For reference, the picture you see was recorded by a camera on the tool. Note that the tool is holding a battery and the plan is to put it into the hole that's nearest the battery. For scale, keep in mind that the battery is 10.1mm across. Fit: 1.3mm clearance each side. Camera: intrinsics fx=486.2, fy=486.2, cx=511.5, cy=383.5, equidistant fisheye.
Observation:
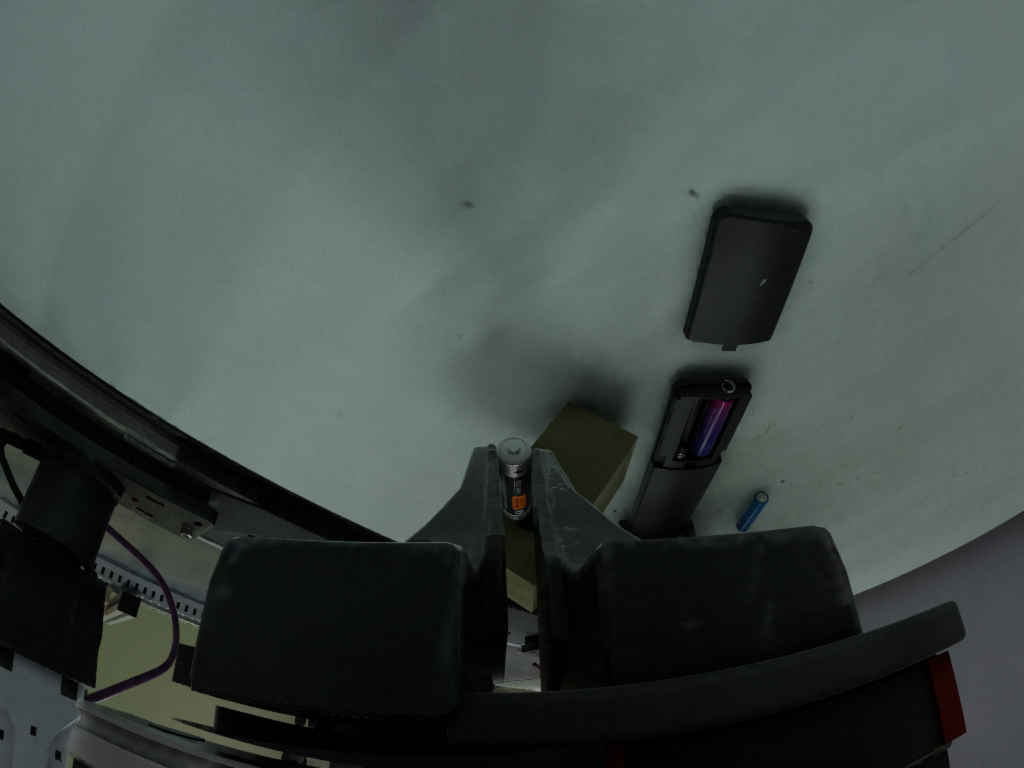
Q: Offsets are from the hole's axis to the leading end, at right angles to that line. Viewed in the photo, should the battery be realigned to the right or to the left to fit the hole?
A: Right

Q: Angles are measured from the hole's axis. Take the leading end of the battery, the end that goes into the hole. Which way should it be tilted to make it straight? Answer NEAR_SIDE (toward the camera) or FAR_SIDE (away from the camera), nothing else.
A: NEAR_SIDE

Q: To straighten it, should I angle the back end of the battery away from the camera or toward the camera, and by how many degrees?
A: Away from the camera, 4 degrees

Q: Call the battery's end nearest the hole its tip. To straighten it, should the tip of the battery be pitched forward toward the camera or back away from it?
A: The tip should be pitched forward toward the camera.
